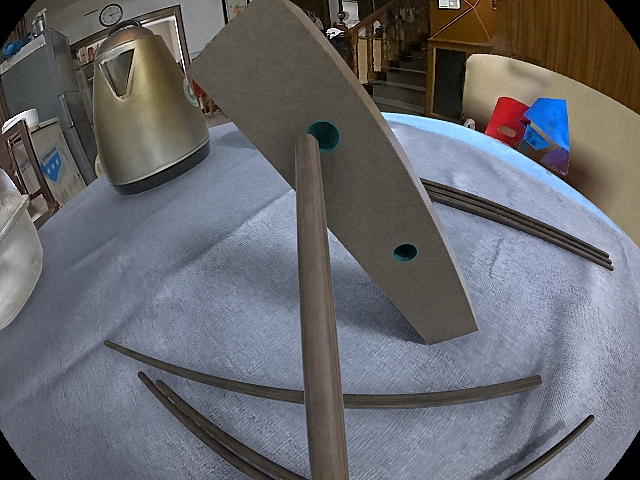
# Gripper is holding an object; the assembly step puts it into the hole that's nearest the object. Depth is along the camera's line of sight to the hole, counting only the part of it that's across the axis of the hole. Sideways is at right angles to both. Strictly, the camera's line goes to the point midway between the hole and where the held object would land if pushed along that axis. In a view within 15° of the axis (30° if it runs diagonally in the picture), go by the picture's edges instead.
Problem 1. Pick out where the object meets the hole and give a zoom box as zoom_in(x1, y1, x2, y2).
zoom_in(220, 100, 380, 260)
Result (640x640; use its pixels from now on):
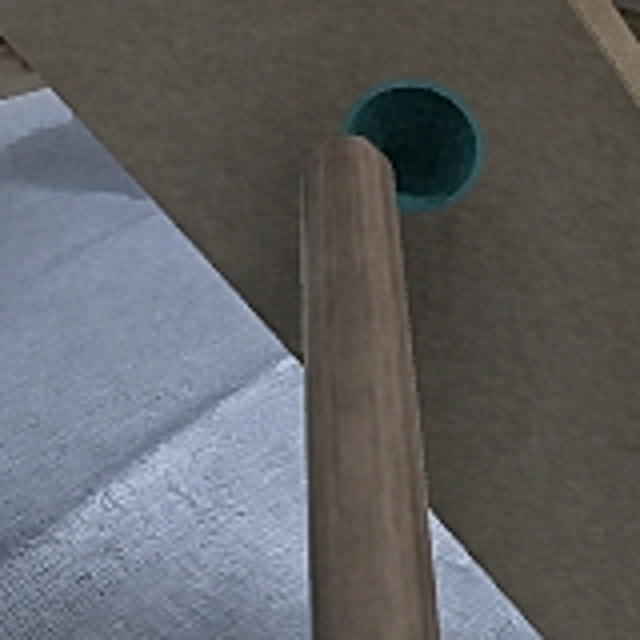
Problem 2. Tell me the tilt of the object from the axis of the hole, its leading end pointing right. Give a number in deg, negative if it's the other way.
-18
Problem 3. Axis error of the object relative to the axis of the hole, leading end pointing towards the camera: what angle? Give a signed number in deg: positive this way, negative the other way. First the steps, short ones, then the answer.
Leading end at (346, 158)
20 mm back along its center line: (366, 497)
If it were straight, that would be at (251, 355)
The difference has a component of 118.9 px farther from the camera
At about 21.6 px/mm, that's 118.9 / 21.6 = 5.5 mm
Its tail end leans asin(5.5 / 20) = 16° that way, so its leading end points closer to the camera
So: 16
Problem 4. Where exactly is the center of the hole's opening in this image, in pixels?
(411, 147)
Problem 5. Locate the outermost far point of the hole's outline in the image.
(387, 201)
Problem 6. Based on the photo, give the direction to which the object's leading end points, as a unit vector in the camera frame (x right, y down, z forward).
[-0.07, -0.90, 0.44]
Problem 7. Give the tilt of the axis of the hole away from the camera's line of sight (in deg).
20°
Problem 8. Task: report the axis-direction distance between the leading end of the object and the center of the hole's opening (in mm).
3.7 mm
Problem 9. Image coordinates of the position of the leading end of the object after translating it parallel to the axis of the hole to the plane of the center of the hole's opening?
(357, 135)
